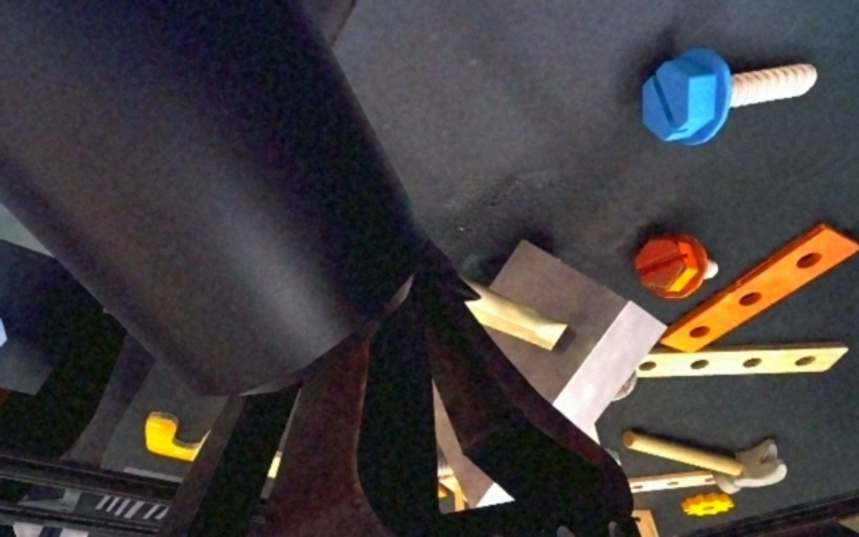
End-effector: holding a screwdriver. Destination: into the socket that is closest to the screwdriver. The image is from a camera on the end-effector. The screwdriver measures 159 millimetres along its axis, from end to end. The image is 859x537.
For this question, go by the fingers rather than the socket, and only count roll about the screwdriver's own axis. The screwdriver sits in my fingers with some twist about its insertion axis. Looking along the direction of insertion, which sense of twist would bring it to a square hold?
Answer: Clockwise
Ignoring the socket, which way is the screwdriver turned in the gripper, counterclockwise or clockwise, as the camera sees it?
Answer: It's turned counterclockwise in the gripper.
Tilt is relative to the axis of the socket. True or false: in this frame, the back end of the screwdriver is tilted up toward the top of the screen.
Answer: False
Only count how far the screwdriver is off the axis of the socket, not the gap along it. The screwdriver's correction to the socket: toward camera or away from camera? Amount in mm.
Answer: Away from camera, 7.6 mm.
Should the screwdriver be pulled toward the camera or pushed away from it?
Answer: pushed
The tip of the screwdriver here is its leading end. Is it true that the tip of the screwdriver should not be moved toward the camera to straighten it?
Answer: No
